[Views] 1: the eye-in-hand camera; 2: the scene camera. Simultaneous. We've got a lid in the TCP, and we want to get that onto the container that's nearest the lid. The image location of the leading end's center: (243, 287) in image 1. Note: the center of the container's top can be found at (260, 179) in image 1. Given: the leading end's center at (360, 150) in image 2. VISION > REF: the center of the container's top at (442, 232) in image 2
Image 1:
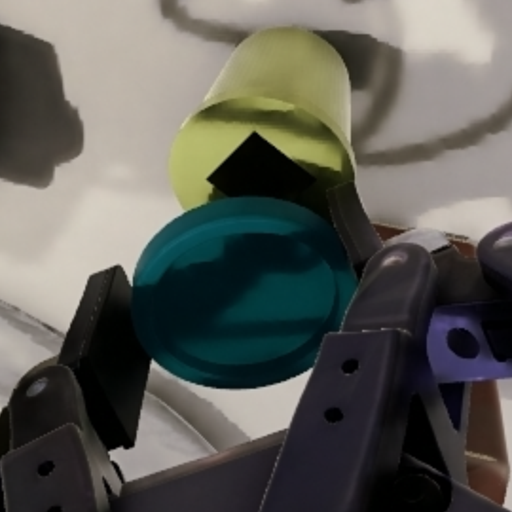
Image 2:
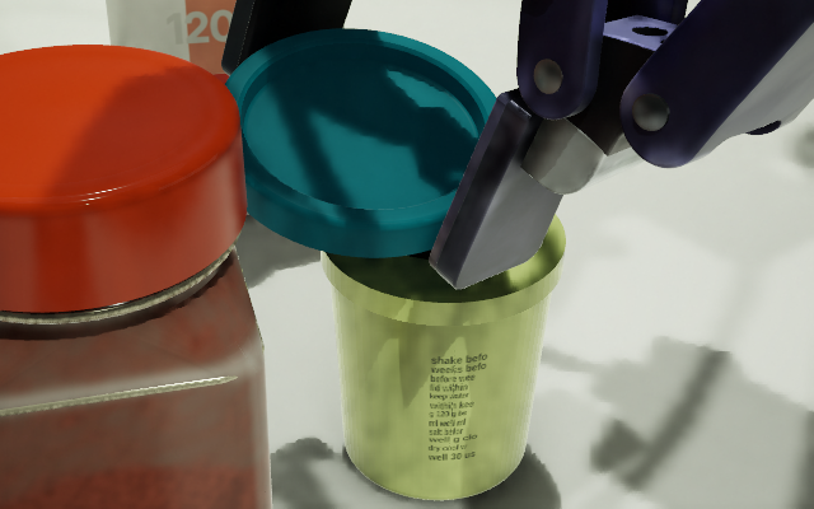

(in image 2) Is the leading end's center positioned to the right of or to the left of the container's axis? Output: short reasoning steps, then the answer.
Leading end at (360, 150), container at (442, 232)
Gap along the axis ≈ 19.9 mm
Pushed straight on, it lands at (360, 246)
Its miss has a component of 81.7 px to the left
Scale that way ≈ 5.42 px/mm
Offset = 81.7 / 5.42 = 15.1 mm
Answer: left
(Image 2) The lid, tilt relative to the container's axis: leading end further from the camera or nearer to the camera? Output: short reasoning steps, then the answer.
If it were straight, the lid would be seen about 61° from end-on
It's seen about 47° from end-on
Its rear end leans 61 - 47 = 14° nearer to the camera, so its leading end points further from the camera
Answer: further
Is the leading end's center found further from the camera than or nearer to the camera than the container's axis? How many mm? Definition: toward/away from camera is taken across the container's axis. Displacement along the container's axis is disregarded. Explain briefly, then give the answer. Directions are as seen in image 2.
Image 2: leading end at (360, 150), container at (442, 232)
Image 1: leading end at (243, 287), container at (260, 179)
Let g be the gap along the axis, d the offset away from image 2's camera, and s the offset to the right in image 2
s ≈ -15.1 mm
In image 2 it looks 13.7 mm out along the axis: 0.85 g + 0.53 d + 0.02 s = 13.7
In image 1 it looks 2.9 mm across the axis (right is positive): -0.99 d + 0.17 s = 2.9
Solving: g = 19.9 mm, d = -5.5 mm
Answer: nearer, 5.5 mm
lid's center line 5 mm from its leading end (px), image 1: (245, 302)
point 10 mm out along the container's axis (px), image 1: (253, 204)
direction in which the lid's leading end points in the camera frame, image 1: [-0.10, -0.45, 0.89]
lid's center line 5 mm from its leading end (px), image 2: (363, 129)
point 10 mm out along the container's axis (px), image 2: (444, 185)
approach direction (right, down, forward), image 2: [-0.02, 0.84, 0.55]
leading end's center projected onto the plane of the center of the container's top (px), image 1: (257, 231)
